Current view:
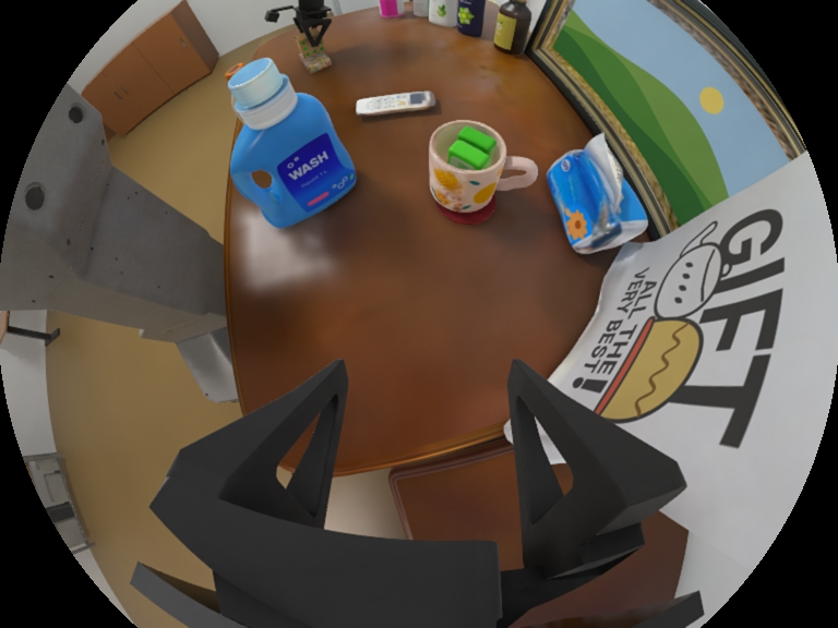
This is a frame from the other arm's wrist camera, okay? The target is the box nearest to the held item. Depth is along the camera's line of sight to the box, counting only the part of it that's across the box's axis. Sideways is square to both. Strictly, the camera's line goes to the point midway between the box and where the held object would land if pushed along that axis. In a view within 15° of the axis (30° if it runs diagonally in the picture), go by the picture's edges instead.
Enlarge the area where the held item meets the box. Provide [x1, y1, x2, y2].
[280, 0, 390, 110]
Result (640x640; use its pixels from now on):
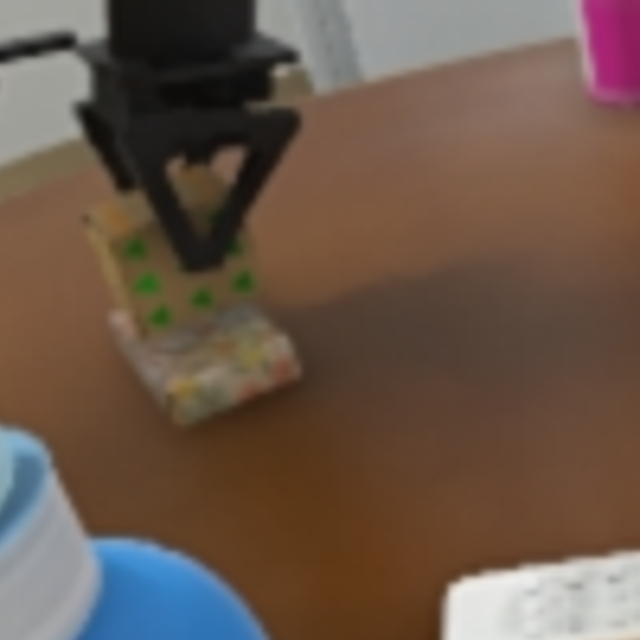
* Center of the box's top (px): (193, 325)
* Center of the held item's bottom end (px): (192, 299)
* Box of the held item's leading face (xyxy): [118, 258, 270, 343]
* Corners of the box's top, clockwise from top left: (107, 315), (219, 266), (289, 339), (166, 392)
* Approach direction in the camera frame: [0.04, 0.17, 0.98]
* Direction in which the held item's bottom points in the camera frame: [0.05, 0.20, 0.98]
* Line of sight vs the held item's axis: 68°
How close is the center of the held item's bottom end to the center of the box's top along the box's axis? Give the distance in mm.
Can't tell exactly from this far: about 0 to 59 mm. A closer look would help.
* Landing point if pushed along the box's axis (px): (196, 309)
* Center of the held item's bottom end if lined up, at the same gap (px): (189, 314)
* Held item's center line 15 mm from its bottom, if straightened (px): (182, 272)
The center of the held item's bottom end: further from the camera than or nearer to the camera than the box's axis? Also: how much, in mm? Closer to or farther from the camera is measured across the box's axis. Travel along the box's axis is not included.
Hard to tell from this view: probably between 5.0 mm further and 35.0 mm further. A closer look or another angle would help.
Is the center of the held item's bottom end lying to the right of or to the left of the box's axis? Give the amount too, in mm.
Unclear from this view: somewhere between 5.0 mm left and 7.0 mm right. I'd look again from closer, or from another side.
